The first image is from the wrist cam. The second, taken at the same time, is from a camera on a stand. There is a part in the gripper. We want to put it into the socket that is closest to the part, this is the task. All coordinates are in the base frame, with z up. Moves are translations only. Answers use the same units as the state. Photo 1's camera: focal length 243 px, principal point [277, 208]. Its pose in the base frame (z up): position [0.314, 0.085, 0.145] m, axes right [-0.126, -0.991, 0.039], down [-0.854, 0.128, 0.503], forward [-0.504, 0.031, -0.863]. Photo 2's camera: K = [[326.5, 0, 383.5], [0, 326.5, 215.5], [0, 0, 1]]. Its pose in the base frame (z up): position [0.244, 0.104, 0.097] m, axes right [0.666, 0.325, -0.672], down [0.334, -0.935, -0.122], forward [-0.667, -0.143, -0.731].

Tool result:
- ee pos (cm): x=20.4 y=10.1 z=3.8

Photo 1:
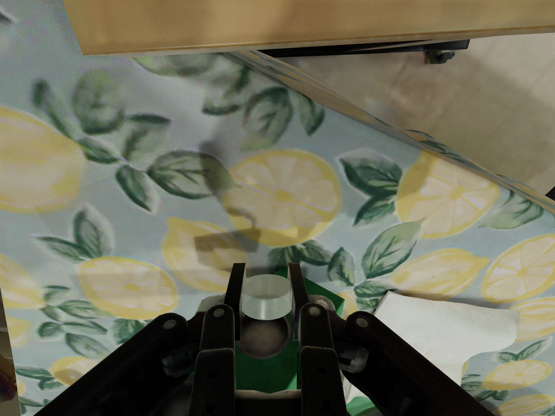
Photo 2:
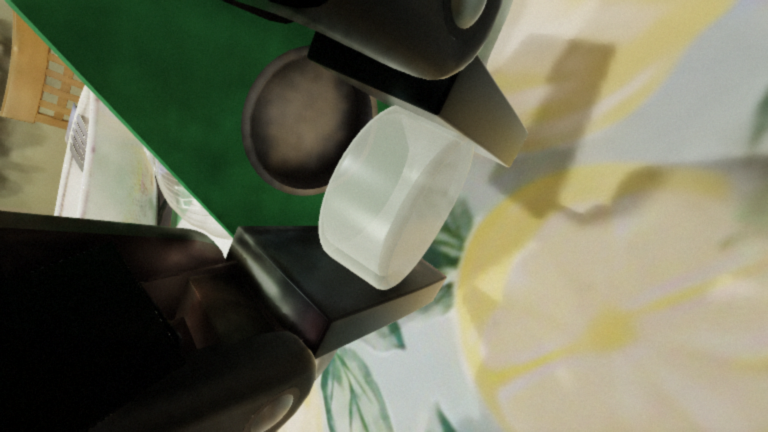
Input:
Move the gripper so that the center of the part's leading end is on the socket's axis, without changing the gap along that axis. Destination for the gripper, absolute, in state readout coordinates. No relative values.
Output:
x=20.4 y=10.4 z=3.4
